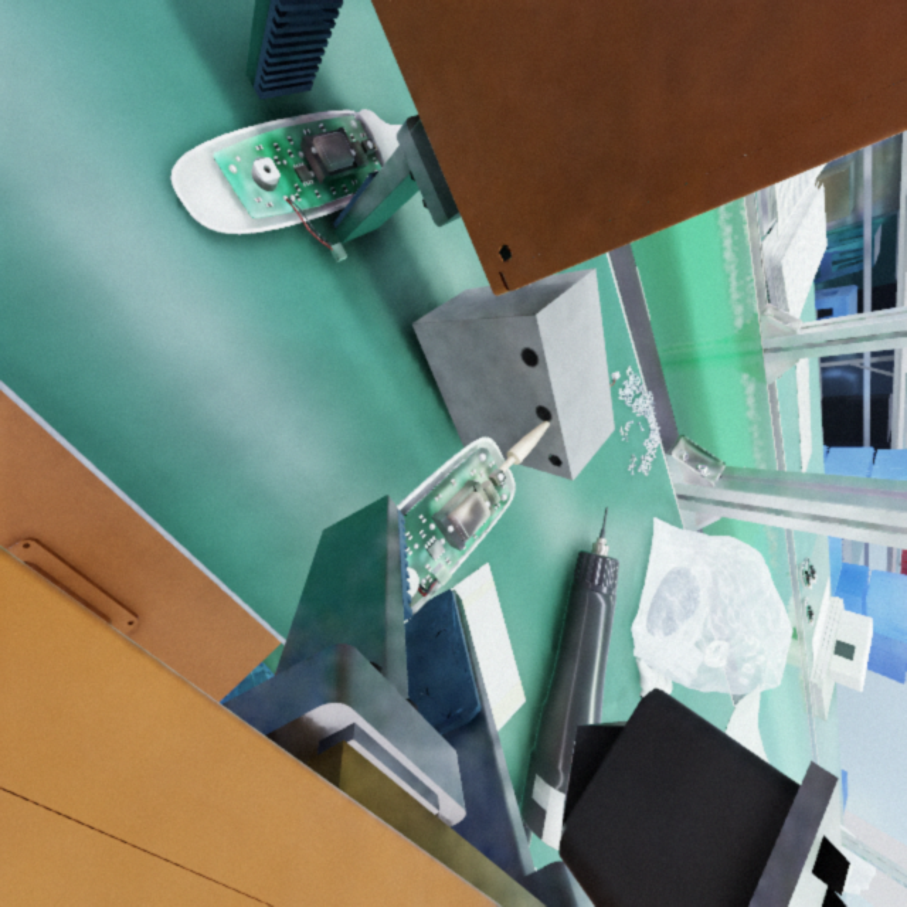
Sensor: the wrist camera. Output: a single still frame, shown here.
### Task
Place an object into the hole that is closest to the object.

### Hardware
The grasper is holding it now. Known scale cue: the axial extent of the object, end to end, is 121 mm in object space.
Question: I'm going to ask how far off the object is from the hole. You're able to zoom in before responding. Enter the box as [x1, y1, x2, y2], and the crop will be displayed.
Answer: [480, 340, 630, 490]
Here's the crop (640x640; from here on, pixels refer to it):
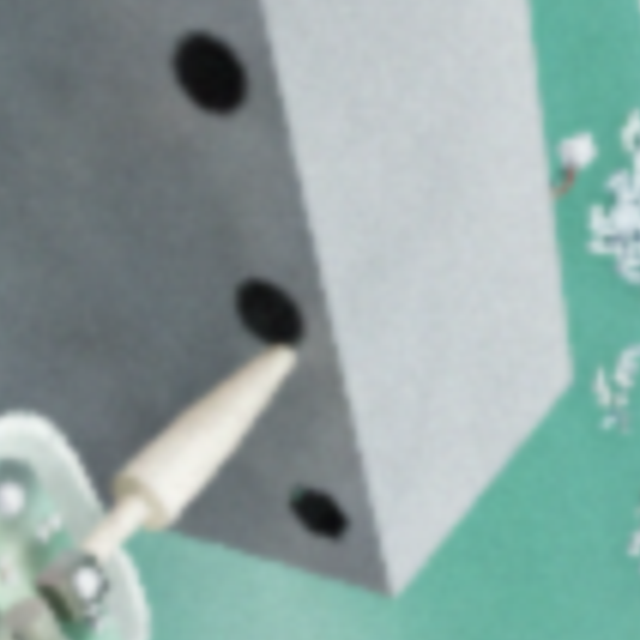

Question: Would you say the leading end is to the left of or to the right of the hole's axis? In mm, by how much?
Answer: 3.7 mm right

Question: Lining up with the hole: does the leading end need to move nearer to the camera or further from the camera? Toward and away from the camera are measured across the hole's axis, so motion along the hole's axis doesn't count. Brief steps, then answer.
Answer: Leading end at (281,355), hole at (269,314)
Gap along the axis ≈ 1.5 mm
Pushed straight in, it lands at (289,347)
Its miss has a component of 9.7 px further from the camera
Scale that way ≈ 6.51 px/mm
Offset = 9.7 / 6.51 = 1.5 mm
Final answer: nearer

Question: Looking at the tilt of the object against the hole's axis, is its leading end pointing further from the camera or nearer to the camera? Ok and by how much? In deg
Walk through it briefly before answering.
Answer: Leading end at (281,355)
30 mm back along its center line: (105,538)
If it were straight, that would be at (103,539)
The difference has a component of 1.6 px nearer to the camera
At about 5.4 px/mm, that's 1.6 / 5.4 = 0.3 mm
Its tail end leans asin(0.3 / 30) = 1° that way, so its leading end points further from the camera
Final answer: 1° further

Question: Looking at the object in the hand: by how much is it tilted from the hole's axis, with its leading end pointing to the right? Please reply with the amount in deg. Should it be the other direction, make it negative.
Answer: 0

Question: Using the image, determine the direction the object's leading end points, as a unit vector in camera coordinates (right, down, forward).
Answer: [0.66, -0.61, 0.44]

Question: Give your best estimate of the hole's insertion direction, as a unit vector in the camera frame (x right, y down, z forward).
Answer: [0.67, -0.61, 0.43]

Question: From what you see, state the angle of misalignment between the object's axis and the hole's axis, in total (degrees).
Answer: 1
